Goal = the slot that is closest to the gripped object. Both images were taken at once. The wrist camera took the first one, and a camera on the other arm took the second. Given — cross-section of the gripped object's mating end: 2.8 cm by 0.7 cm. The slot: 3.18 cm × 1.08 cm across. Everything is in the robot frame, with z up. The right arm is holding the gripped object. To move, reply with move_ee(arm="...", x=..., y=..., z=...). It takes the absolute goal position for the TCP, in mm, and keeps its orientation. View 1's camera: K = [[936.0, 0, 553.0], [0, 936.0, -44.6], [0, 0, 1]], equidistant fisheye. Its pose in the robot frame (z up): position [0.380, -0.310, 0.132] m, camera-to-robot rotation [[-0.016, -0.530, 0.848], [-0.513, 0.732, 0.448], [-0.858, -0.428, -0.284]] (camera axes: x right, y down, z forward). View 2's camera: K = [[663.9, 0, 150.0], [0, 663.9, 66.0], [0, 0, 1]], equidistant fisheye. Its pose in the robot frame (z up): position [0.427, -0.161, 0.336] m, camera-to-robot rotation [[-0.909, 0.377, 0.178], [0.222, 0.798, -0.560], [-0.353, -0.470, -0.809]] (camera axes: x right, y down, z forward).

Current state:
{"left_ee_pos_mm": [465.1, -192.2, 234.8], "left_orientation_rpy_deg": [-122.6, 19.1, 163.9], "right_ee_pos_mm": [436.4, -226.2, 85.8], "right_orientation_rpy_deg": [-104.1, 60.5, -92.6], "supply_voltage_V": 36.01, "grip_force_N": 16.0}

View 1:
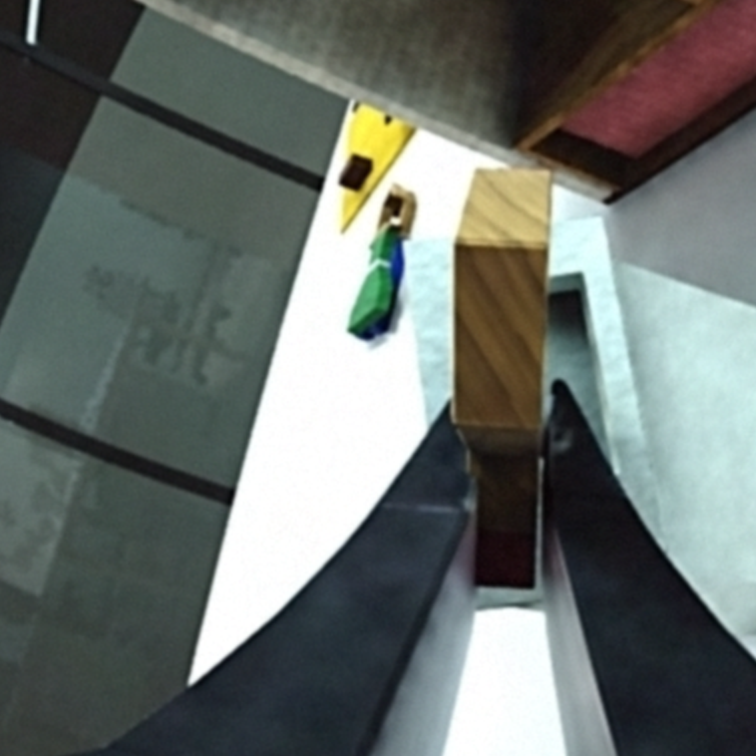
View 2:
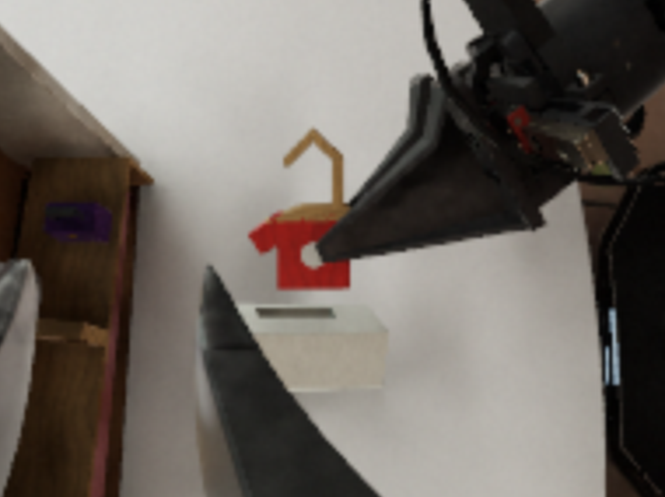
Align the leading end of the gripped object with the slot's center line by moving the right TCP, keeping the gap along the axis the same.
move_ee(arm="right", x=441.4, y=-231.7, z=80.9)

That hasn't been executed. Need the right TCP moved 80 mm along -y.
move_ee(arm="right", x=436.4, y=-306.2, z=85.8)

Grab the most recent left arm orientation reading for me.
[-122.6, 19.1, 163.9]
